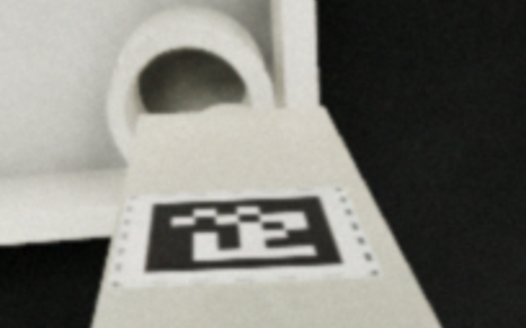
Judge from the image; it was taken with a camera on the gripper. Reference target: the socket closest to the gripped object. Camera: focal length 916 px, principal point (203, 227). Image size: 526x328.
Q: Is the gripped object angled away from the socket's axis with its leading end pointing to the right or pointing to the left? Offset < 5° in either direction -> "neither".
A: neither

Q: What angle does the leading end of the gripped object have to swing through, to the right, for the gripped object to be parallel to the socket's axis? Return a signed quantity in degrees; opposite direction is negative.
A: -0.1

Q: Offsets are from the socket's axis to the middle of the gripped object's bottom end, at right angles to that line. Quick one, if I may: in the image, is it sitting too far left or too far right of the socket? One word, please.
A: right

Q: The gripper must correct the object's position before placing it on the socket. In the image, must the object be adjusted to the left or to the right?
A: To the left

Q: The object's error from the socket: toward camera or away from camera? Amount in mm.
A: Away from camera, 7.9 mm.

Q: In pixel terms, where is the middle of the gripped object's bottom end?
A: (229, 152)

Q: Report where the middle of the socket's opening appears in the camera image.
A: (188, 110)

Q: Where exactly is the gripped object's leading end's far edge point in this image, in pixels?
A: (231, 201)

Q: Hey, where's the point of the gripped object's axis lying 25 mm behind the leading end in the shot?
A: (234, 196)

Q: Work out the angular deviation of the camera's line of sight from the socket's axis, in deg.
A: 14.5

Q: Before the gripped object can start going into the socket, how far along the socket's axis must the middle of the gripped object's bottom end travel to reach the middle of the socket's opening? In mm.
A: Hard to tell from nearly end-on: about 0 to 14 mm. A look from the side would settle it.

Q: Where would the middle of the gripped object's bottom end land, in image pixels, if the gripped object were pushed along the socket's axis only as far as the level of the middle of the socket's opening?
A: (228, 146)
